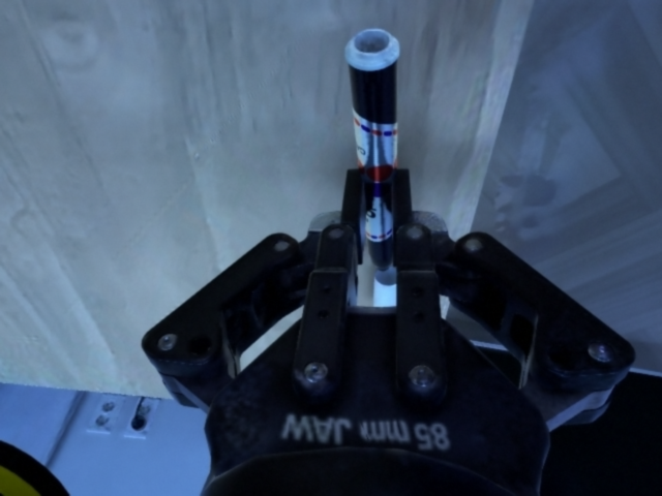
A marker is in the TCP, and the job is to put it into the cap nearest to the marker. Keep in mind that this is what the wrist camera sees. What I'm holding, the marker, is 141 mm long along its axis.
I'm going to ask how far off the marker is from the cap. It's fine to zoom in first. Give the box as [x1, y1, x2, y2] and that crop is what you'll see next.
[330, 210, 440, 320]
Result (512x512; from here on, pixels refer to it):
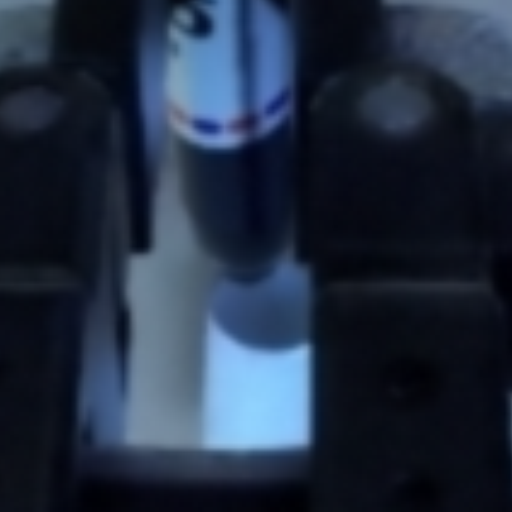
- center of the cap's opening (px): [270, 306]
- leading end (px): [247, 279]
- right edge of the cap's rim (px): [330, 311]
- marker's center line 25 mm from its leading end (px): [242, 169]
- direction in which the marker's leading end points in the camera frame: [0.12, 0.52, 0.85]
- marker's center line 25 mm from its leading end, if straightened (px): [258, 127]
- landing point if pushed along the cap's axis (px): [246, 289]
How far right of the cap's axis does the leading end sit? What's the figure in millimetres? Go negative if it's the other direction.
-2.9
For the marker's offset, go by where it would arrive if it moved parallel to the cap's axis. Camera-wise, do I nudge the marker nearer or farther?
nearer
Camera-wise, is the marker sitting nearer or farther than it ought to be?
farther
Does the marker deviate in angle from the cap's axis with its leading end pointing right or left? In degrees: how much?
3° right
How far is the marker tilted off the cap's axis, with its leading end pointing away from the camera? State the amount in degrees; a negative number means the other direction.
14
